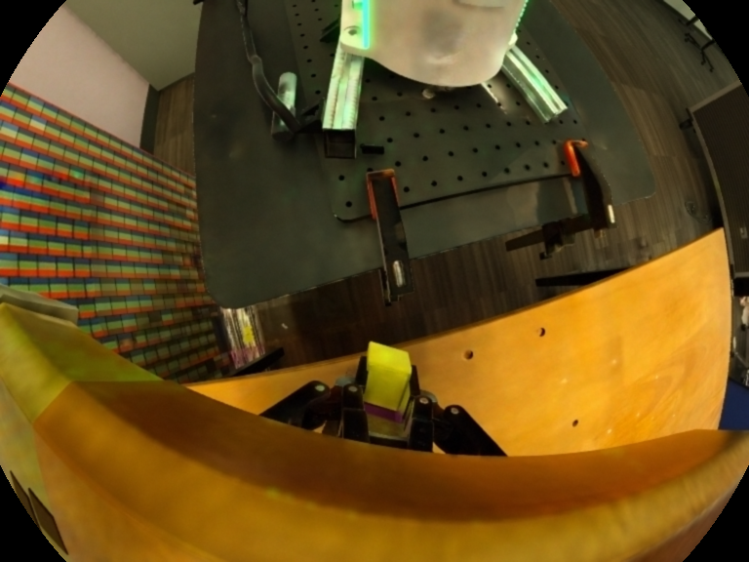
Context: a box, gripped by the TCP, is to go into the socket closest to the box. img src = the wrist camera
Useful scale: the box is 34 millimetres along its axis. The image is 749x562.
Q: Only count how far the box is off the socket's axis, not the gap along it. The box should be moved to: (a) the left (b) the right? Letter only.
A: b
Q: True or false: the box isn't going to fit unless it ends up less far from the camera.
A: True
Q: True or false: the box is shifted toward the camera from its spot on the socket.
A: False
